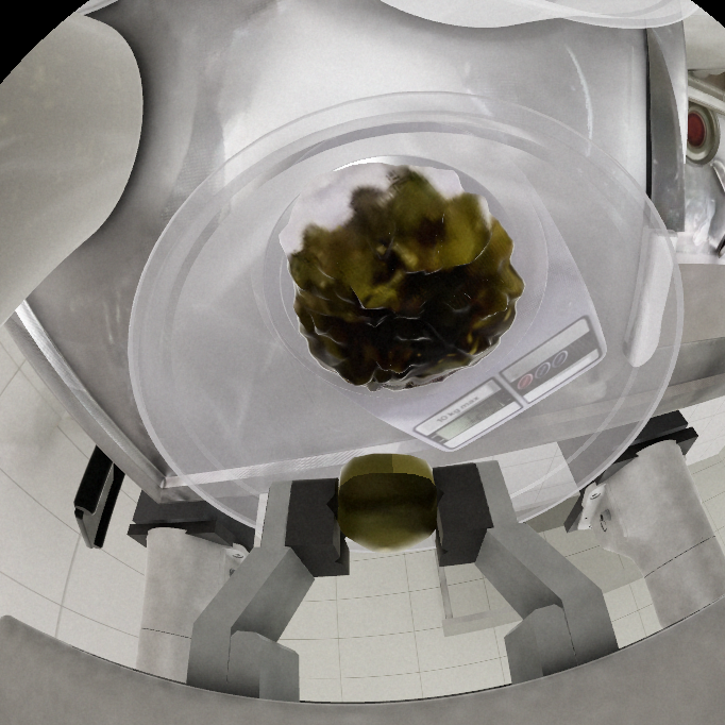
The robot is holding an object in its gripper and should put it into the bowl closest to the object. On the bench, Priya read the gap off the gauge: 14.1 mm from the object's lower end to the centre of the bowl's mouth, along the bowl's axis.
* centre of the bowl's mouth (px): [432, 441]
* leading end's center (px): [385, 490]
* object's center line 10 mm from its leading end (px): [387, 526]
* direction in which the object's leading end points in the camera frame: [-0.06, -0.61, 0.79]
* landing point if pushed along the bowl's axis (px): [380, 443]

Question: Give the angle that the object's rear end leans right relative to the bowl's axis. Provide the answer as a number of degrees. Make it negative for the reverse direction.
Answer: -1

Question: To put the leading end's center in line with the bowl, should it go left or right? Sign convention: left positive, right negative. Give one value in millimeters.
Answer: -13.4

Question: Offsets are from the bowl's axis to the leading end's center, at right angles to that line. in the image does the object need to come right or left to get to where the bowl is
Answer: right

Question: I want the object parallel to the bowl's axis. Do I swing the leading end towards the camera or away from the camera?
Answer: towards

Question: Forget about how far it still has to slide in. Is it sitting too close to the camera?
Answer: Yes

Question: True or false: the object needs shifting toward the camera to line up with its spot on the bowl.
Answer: False
